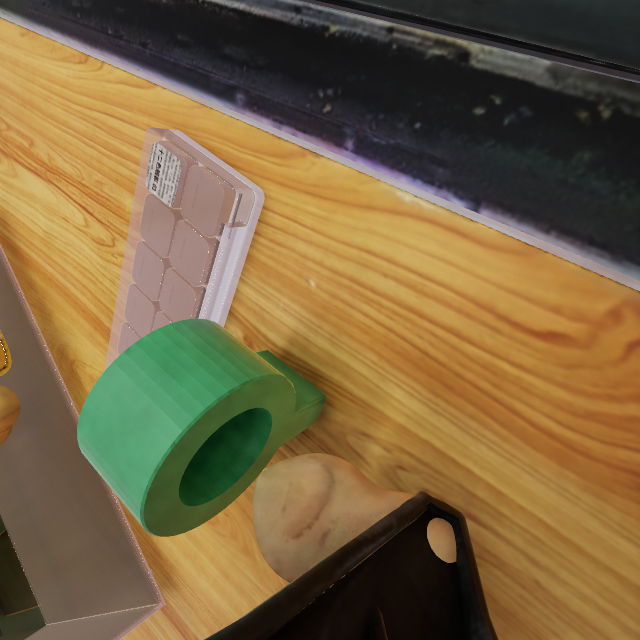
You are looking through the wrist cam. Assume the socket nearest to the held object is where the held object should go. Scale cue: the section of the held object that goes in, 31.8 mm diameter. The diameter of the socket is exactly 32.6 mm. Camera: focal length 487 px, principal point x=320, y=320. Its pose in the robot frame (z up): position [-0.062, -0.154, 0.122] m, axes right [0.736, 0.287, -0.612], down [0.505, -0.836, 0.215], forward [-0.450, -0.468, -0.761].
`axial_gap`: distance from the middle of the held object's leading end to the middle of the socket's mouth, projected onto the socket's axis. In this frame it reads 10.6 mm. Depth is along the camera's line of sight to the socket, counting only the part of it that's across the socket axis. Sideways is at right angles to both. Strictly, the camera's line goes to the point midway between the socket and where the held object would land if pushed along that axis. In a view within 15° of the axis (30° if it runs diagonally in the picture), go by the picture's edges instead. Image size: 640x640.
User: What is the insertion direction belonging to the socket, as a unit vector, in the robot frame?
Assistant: [-1.00, 0.00, 0.00]
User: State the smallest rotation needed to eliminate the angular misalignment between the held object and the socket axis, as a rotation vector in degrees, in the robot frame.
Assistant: [0, -10, 2]
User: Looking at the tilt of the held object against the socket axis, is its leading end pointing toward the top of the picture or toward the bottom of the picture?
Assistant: Down
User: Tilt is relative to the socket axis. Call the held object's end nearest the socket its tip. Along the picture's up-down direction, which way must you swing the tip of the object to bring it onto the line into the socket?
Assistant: Upward
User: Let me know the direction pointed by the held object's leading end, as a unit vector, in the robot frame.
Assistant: [-0.99, 0.03, 0.17]
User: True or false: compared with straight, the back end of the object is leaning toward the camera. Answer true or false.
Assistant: false
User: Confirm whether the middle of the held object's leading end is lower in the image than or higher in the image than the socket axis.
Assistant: Higher
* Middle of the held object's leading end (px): x=260, y=475
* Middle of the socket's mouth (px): x=228, y=457
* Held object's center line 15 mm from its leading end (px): x=306, y=509
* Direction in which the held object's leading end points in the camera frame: [-0.82, -0.49, 0.30]
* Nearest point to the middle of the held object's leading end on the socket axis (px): x=255, y=482
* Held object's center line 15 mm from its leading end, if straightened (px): x=301, y=514
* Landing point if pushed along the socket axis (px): x=234, y=450
